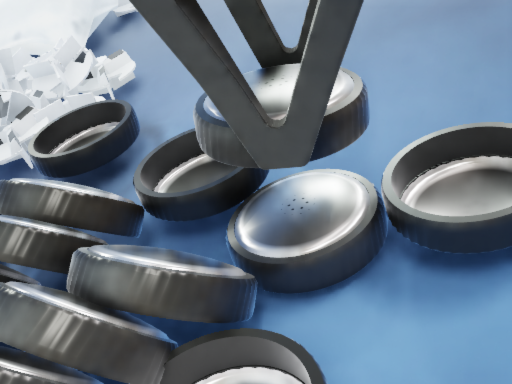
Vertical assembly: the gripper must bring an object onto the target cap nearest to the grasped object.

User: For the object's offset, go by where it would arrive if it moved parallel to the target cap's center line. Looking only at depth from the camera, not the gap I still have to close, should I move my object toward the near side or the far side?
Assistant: Toward the near side.
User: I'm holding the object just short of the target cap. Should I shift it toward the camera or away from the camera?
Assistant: I should shift it toward the camera.
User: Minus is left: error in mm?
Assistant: 3.2 mm
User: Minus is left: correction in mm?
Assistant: -3.2 mm
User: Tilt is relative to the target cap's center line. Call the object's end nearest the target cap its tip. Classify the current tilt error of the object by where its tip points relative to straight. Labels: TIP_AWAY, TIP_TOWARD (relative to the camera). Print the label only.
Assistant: TIP_TOWARD
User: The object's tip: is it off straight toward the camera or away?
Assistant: Toward, by 2°.
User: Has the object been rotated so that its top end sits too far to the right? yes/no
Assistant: yes
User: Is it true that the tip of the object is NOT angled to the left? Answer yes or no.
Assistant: no
